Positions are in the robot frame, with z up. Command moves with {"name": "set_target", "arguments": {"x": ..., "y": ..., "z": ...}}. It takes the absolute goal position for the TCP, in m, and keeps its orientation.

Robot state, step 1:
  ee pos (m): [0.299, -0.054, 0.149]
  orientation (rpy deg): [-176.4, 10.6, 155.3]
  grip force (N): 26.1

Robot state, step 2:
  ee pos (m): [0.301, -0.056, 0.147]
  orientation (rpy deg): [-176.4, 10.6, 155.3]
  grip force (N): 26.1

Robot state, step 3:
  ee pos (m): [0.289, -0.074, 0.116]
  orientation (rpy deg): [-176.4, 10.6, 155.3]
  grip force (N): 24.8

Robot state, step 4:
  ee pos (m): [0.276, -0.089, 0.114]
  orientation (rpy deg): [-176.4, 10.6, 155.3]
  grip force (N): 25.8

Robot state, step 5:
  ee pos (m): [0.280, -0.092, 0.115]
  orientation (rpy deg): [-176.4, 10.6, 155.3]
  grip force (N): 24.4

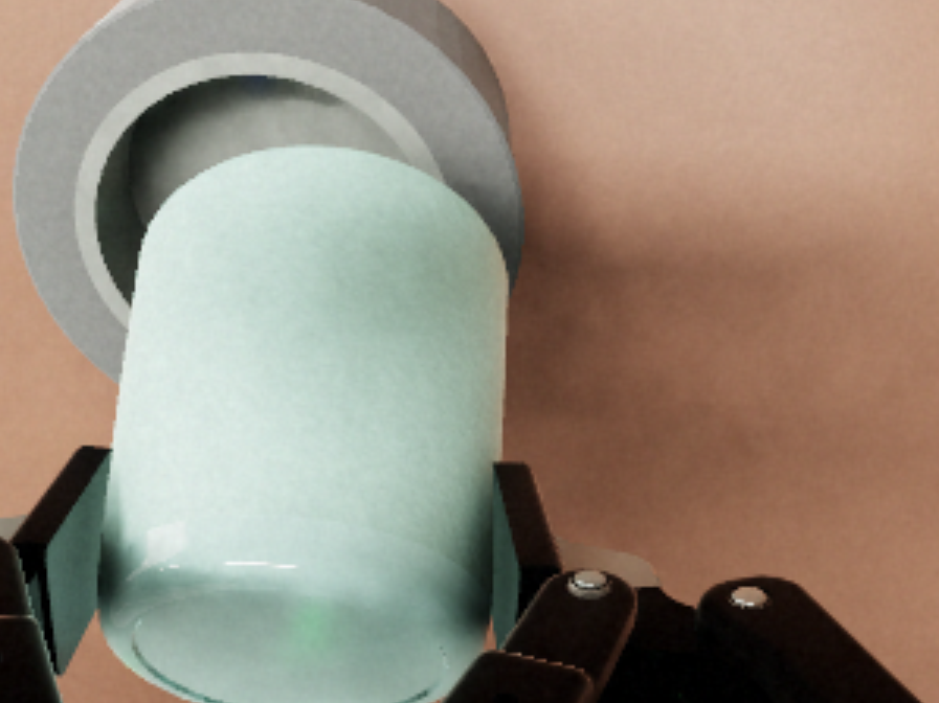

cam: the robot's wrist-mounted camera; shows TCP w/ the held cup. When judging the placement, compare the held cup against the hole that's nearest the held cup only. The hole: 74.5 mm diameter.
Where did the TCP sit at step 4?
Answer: [0.276, -0.089, 0.114]

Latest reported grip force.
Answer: 24.4 N

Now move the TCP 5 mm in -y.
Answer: {"name": "set_target", "arguments": {"x": 0.280, "y": -0.097, "z": 0.115}}
